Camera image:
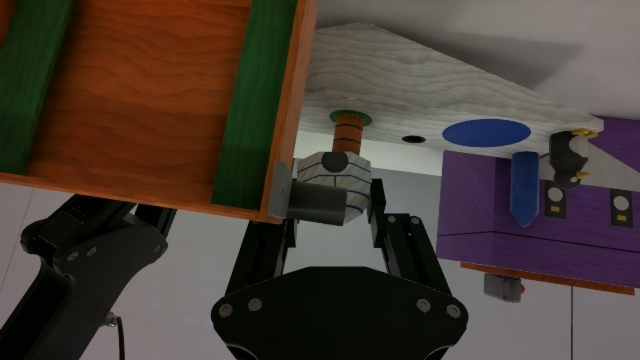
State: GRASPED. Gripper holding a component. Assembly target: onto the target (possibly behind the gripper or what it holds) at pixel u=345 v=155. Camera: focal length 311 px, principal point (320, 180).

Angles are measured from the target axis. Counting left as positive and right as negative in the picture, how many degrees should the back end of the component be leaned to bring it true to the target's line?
8°

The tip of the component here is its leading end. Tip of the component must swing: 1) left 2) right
2

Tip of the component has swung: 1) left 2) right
1

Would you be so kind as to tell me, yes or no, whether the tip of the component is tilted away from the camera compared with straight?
Yes

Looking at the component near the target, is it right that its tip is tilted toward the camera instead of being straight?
No

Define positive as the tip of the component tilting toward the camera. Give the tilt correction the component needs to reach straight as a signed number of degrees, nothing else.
11

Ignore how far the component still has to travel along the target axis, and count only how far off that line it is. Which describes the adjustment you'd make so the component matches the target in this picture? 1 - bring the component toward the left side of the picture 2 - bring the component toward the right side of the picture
2
